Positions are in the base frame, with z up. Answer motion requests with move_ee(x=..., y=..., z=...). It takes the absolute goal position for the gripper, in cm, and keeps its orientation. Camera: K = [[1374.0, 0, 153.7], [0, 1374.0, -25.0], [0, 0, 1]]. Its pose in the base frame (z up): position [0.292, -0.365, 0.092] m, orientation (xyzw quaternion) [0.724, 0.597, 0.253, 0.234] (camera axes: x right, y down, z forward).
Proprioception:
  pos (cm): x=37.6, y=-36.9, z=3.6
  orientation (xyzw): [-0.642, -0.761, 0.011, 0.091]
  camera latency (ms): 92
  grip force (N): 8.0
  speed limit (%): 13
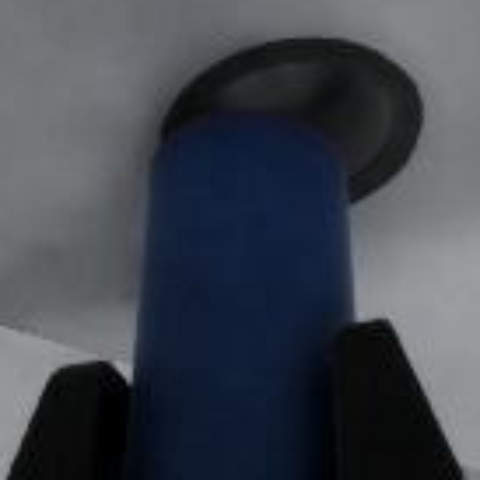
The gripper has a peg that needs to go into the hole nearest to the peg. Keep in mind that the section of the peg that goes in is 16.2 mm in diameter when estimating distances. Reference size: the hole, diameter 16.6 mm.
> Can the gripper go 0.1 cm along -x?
move_ee(x=37.5, y=-36.9, z=3.6)
